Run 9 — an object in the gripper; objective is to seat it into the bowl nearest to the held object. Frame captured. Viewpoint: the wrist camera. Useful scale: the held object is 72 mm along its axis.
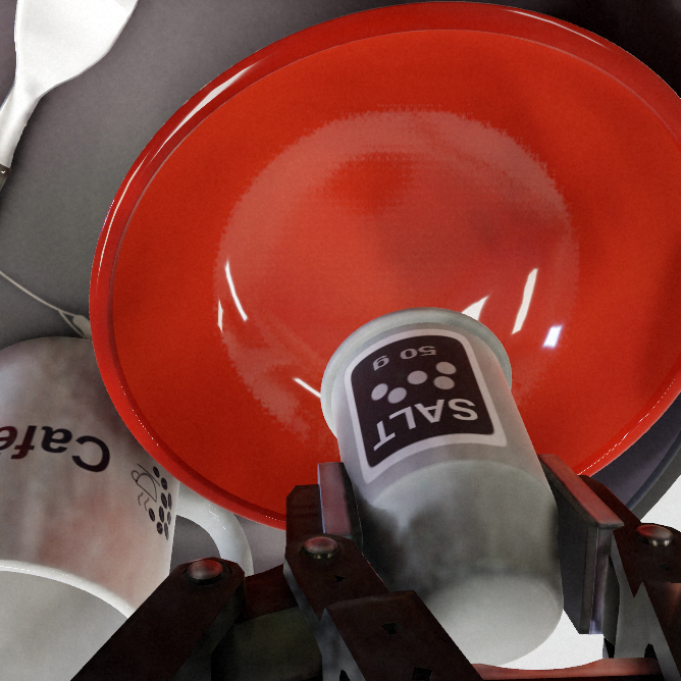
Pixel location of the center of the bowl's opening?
(403, 345)
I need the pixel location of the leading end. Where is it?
(414, 386)
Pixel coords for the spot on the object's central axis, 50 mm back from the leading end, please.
(456, 534)
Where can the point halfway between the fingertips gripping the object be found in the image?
(431, 496)
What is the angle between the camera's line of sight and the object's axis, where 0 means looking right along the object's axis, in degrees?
36 degrees
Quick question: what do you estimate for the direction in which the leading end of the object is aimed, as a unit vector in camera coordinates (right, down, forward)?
[-0.03, -0.58, 0.82]
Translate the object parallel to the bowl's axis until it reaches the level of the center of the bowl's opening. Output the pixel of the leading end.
(405, 348)
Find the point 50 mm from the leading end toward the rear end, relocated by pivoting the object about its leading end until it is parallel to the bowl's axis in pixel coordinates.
(451, 550)
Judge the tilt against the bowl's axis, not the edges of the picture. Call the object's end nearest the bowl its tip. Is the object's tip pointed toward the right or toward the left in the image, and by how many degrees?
Toward the left, 2°
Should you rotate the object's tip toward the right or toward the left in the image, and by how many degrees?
Toward the right, 2°
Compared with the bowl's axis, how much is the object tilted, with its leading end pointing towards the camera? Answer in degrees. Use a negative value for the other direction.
-5
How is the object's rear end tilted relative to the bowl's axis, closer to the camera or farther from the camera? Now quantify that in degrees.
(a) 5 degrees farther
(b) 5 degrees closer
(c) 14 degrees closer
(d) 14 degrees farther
b
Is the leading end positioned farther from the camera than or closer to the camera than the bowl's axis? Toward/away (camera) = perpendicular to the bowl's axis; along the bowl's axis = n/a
Farther
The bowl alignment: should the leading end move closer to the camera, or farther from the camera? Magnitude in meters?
Closer, 0.0012 m
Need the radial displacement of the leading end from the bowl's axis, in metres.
0.0013 m
